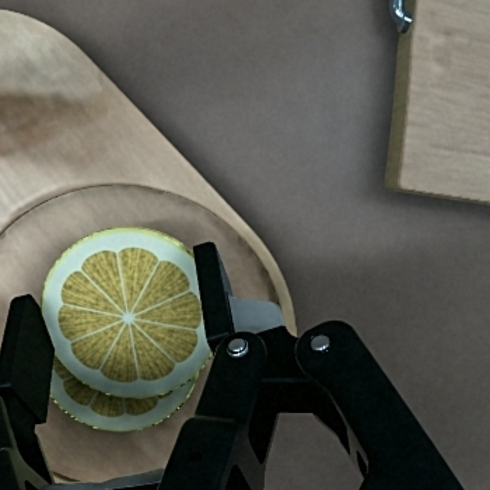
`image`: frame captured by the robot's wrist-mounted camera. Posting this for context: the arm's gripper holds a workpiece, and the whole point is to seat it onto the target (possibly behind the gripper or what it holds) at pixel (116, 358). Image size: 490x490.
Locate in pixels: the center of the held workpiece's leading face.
(130, 313)

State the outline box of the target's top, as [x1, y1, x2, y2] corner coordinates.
[36, 278, 199, 432]

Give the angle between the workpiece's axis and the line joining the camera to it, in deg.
21 deg

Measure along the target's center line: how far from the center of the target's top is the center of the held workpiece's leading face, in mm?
13 mm

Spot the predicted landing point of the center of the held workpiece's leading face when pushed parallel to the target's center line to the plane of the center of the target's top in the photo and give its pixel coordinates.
(133, 305)

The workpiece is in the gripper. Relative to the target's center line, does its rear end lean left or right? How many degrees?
left, 3 deg

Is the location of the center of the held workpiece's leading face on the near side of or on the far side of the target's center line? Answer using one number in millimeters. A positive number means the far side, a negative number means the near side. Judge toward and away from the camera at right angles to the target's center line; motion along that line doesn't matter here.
-20

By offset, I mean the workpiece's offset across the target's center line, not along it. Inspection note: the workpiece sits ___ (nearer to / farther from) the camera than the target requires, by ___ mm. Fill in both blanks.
Nearer to, 20 mm

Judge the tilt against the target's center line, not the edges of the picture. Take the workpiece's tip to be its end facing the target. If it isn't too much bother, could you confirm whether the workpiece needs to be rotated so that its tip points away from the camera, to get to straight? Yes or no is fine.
Yes

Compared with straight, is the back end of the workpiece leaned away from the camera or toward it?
Away from the camera
